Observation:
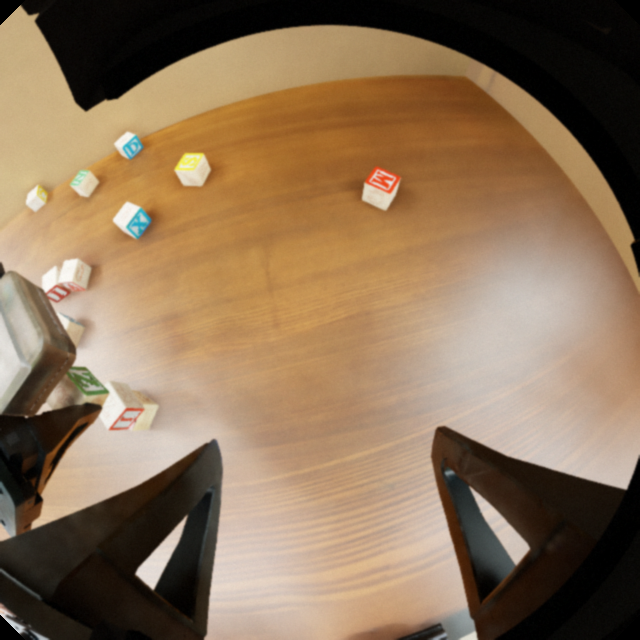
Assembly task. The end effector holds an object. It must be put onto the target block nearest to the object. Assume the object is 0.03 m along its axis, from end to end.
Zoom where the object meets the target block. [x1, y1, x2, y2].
[20, 320, 170, 470]
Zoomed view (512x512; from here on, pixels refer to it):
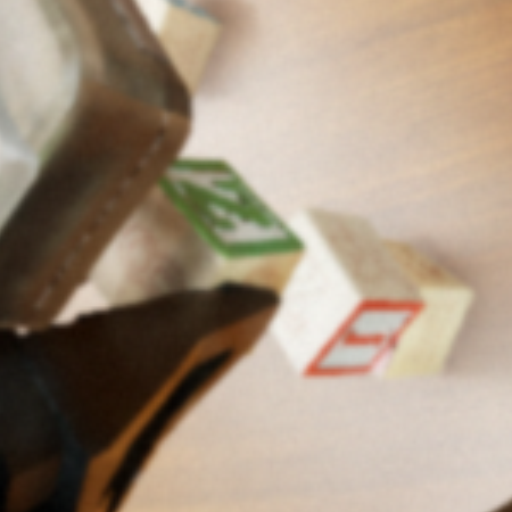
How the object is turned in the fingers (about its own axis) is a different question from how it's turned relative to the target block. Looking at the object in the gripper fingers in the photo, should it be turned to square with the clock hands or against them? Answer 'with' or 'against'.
with
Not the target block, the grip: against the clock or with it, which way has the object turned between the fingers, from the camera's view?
against
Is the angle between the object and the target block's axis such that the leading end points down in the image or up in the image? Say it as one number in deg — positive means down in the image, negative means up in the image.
-7
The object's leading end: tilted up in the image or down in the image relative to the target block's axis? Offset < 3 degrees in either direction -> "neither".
up
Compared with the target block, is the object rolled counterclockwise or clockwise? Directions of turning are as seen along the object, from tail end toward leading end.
counterclockwise
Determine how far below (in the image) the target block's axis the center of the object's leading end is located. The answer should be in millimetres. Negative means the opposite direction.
-6.7
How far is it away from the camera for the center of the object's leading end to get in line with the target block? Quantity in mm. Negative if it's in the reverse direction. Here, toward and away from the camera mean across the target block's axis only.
8.2
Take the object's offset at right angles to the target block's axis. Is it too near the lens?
Yes
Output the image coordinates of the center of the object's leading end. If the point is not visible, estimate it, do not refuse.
(237, 256)
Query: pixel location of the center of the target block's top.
(298, 291)
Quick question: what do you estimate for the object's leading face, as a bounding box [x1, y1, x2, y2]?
[171, 158, 310, 354]
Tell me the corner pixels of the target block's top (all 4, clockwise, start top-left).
(300, 204), (363, 301), (299, 378), (240, 281)
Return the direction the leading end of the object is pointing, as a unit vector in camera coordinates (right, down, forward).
[-0.09, 0.15, 0.98]
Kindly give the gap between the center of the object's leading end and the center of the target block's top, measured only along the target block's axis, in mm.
31.6
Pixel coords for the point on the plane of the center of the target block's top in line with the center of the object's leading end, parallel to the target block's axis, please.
(322, 265)
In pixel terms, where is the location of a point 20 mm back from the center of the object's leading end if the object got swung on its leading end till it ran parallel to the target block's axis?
(174, 249)
